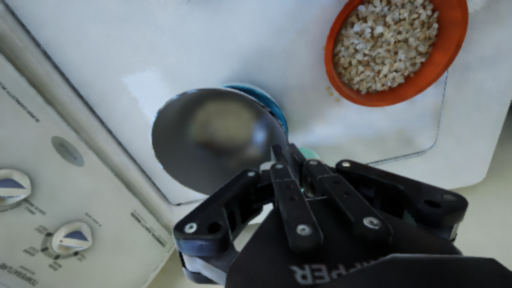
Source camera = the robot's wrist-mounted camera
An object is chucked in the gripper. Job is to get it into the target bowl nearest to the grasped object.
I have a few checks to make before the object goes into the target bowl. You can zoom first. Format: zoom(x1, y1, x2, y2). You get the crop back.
zoom(130, 20, 340, 230)
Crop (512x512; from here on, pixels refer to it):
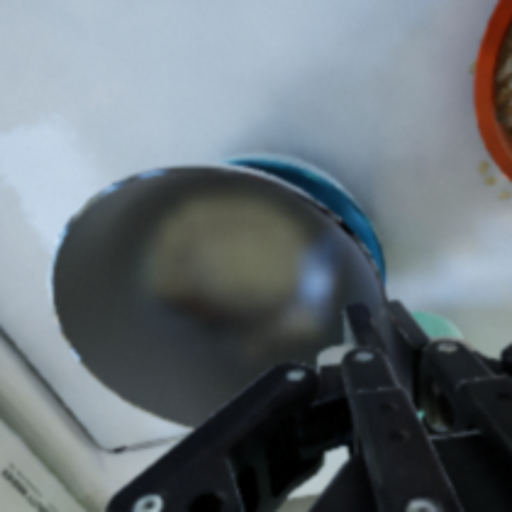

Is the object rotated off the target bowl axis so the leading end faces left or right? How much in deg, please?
2 deg left

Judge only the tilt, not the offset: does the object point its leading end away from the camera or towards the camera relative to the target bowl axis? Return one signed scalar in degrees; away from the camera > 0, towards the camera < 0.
0

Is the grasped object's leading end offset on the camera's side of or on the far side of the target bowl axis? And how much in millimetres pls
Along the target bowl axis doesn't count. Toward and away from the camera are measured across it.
7.9 mm to the camera's side

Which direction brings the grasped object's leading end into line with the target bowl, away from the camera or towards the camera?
away

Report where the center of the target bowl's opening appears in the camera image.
[264, 279]

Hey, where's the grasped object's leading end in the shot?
[236, 260]

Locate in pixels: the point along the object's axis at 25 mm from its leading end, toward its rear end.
[228, 290]

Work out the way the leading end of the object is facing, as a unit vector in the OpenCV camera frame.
[0.02, -0.55, 0.83]

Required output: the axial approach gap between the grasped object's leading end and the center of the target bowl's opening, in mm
4.2

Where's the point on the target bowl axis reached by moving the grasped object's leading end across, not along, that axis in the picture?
[263, 283]
